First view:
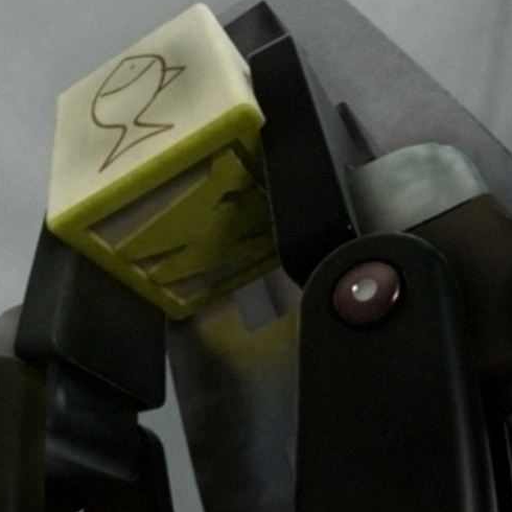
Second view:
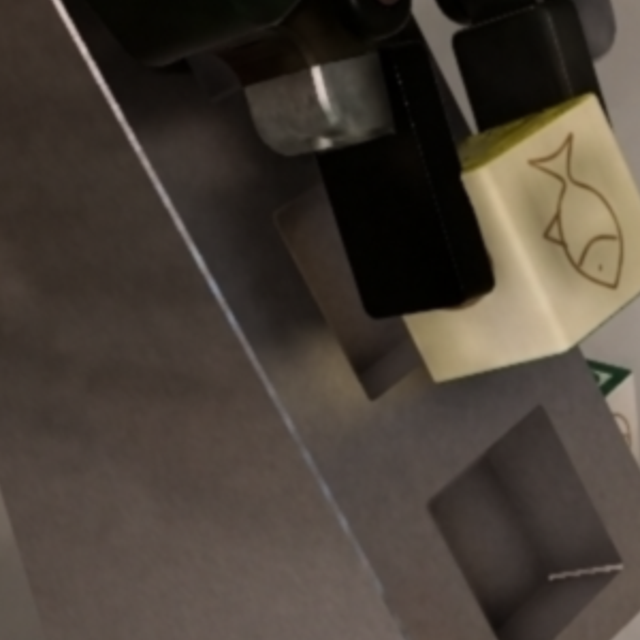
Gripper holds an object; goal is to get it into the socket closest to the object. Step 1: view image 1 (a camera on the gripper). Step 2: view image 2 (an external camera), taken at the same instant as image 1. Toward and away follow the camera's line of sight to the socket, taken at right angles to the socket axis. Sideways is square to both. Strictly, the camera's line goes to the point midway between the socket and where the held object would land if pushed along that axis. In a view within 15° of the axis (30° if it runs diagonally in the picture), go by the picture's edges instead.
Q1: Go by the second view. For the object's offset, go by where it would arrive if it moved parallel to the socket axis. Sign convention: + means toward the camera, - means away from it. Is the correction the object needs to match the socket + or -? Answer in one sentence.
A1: The correction is +.

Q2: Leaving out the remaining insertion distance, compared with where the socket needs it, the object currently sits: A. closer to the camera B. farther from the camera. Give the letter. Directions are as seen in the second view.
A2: B

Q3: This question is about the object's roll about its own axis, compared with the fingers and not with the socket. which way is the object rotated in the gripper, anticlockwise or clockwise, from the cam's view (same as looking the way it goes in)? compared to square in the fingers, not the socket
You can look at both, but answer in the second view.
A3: anticlockwise

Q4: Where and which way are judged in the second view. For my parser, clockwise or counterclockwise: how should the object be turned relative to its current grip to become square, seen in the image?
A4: clockwise

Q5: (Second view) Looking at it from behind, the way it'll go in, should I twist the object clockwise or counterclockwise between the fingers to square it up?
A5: clockwise
